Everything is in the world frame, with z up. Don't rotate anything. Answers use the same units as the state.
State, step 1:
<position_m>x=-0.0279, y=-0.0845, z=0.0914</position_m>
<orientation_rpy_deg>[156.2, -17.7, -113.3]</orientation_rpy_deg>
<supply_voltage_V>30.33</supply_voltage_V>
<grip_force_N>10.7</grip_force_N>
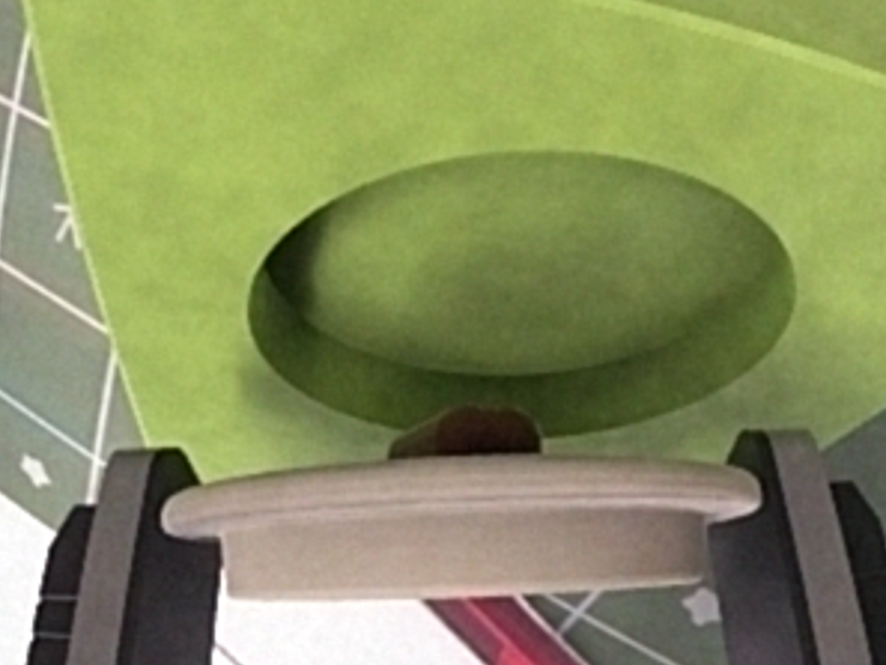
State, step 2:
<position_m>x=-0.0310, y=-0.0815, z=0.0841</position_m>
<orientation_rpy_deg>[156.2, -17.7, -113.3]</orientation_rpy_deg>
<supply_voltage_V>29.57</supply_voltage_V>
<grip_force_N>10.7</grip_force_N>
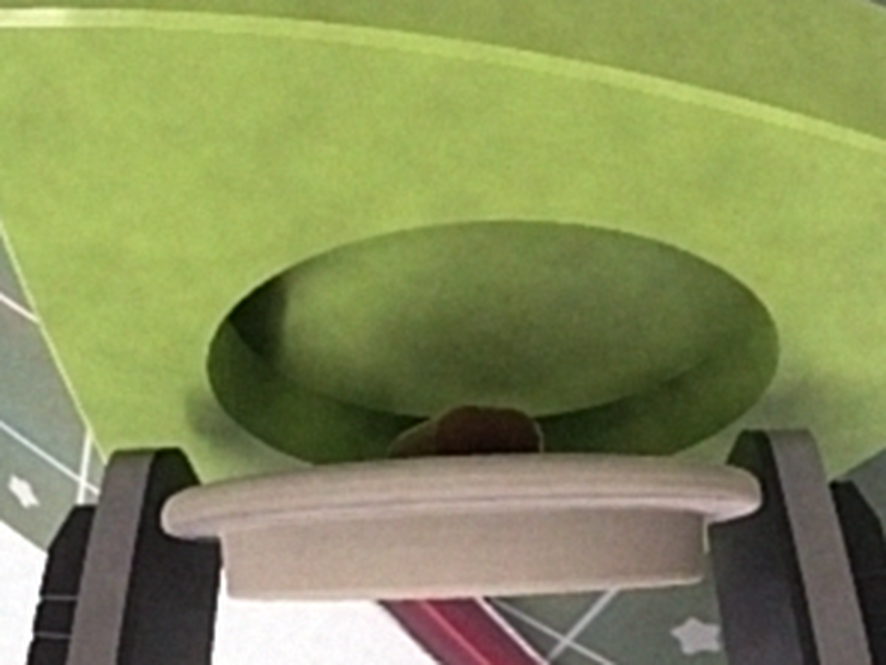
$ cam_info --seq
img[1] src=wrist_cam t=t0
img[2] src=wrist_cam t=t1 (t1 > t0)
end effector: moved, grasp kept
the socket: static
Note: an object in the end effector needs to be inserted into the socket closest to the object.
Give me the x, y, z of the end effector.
x=-0.0310, y=-0.0815, z=0.0841
